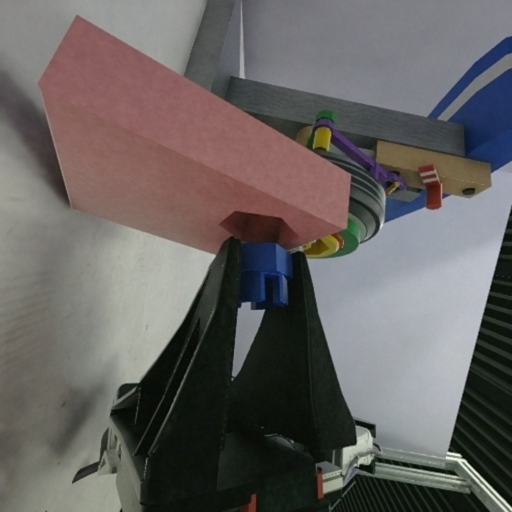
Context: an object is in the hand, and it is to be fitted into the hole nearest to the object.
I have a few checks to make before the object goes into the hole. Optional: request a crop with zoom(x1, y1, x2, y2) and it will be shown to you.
zoom(170, 180, 320, 330)
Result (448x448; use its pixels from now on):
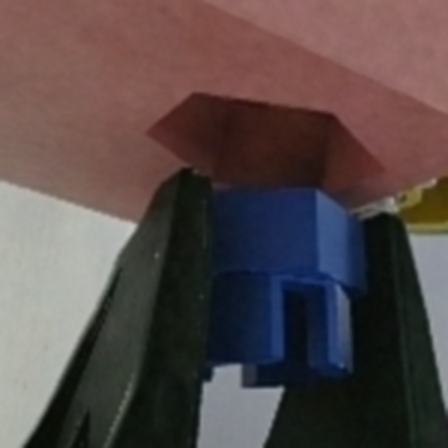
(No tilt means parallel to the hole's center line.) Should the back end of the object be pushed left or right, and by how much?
Left, 10°
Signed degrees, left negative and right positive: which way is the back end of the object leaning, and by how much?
+10°
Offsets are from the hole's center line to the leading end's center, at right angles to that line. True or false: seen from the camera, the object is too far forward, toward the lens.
False
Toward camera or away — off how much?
13.6 mm away from the camera.
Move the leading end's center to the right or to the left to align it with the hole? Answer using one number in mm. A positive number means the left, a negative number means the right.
1.0
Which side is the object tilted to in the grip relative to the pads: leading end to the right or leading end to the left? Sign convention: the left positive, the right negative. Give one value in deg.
0
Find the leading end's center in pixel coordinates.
(257, 222)
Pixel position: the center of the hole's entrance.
(264, 151)
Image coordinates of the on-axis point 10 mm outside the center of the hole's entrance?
(252, 215)
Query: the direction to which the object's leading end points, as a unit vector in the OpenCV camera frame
[-0.01, -0.94, 0.33]
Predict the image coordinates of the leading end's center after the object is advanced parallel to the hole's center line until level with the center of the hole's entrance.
(264, 185)
